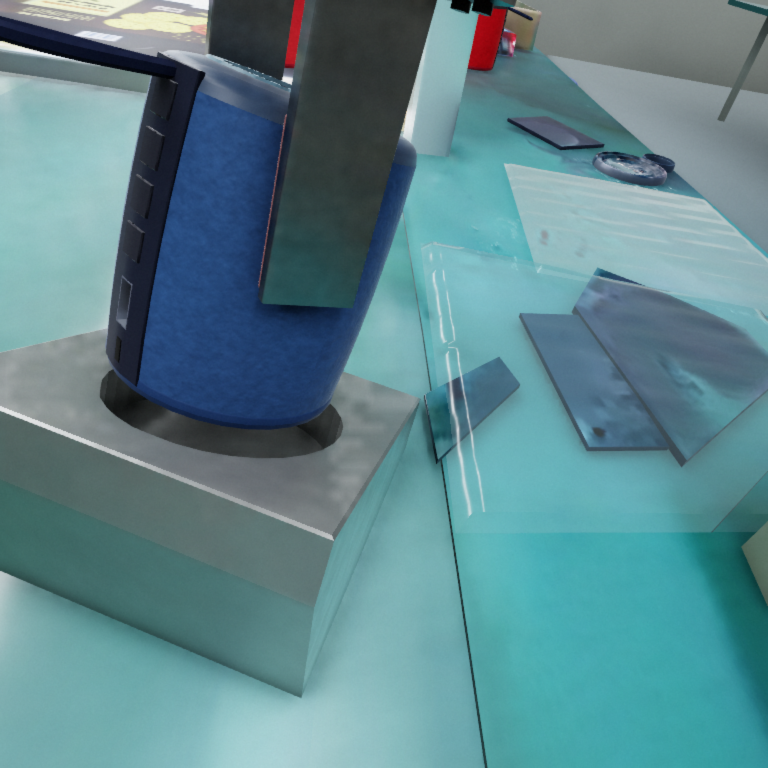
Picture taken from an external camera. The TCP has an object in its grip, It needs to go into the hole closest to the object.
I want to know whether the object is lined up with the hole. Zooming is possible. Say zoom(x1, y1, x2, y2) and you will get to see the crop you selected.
zoom(30, 100, 430, 500)
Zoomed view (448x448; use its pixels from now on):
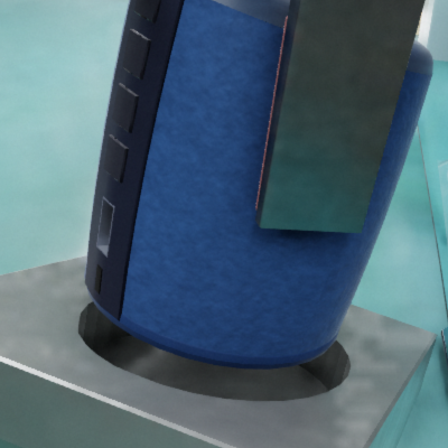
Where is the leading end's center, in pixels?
(218, 300)
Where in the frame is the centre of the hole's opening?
(222, 336)
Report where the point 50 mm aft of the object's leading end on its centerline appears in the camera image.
(261, 141)
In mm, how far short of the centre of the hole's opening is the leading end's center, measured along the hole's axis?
6.8 mm
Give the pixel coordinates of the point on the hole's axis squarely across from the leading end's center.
(227, 314)
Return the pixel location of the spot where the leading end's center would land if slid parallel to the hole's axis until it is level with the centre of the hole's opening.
(214, 320)
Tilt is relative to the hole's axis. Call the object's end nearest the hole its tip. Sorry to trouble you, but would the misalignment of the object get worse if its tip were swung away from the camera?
Yes
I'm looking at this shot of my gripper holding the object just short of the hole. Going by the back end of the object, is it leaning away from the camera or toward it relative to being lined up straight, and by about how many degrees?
Toward the camera, 7.6°
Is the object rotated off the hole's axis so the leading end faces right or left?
Left
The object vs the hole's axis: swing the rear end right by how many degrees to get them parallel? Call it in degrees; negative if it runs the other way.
-2.9
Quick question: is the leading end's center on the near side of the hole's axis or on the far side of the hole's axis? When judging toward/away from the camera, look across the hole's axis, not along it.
Far side
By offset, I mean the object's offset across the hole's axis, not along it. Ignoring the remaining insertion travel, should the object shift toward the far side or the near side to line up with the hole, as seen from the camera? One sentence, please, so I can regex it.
It should shift toward the near side.
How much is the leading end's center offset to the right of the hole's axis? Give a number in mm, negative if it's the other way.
-3.2
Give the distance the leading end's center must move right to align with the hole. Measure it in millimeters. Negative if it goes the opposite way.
+3.2
